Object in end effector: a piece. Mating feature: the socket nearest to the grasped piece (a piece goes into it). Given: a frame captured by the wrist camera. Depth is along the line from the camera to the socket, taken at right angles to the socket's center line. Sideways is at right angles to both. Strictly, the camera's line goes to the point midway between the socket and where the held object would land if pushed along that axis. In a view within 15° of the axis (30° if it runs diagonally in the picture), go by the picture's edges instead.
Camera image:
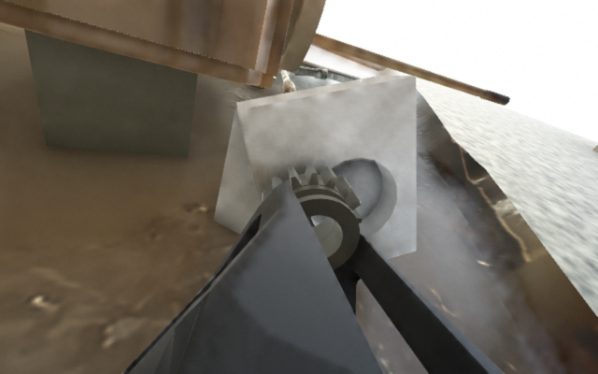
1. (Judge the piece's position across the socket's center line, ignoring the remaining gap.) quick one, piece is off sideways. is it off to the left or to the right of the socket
to the left
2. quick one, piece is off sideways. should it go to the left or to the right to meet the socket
to the right
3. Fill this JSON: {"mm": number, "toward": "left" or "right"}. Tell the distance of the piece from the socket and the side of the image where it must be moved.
{"mm": 17.3, "toward": "right"}
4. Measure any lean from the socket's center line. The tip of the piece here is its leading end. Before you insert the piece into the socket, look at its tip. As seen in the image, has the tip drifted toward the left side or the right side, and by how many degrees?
The right side, 5 degrees
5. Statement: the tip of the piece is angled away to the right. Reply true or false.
true
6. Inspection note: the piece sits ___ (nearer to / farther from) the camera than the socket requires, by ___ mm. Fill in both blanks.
Nearer to, 12.6 mm
